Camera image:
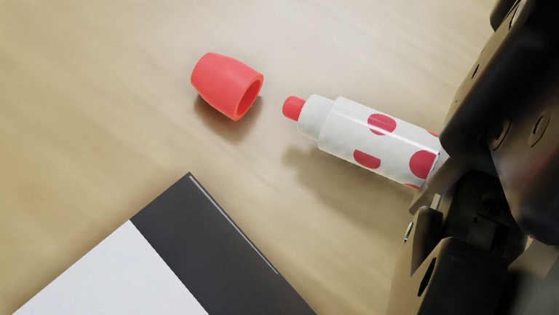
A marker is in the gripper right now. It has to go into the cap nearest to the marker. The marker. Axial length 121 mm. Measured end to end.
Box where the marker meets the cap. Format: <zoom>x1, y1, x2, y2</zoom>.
<zoom>170, 10, 430, 270</zoom>
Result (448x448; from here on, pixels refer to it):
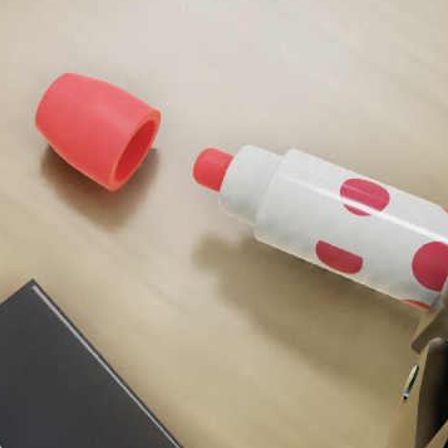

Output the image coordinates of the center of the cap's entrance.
x=134, y=150

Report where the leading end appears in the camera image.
x=197, y=162

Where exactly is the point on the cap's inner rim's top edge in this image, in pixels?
x=153, y=119

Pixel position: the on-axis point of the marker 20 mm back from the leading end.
x=300, y=204

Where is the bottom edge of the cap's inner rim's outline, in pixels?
x=116, y=181

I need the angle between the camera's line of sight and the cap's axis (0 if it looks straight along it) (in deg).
75°

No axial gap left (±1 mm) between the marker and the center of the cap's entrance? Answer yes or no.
No

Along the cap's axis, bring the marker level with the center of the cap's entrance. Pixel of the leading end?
x=137, y=125

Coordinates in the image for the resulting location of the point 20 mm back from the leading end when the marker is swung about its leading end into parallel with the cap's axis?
x=293, y=221

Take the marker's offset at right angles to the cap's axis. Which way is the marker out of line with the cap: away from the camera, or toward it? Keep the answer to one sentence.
It is out of line toward the camera.

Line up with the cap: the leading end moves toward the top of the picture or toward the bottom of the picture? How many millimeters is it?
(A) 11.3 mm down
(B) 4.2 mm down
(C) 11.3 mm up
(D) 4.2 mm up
B

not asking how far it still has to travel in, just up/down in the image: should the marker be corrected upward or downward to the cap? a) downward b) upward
a

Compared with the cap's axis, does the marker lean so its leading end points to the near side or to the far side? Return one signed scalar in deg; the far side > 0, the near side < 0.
6

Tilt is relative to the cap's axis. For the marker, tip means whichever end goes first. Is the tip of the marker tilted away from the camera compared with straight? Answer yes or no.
yes
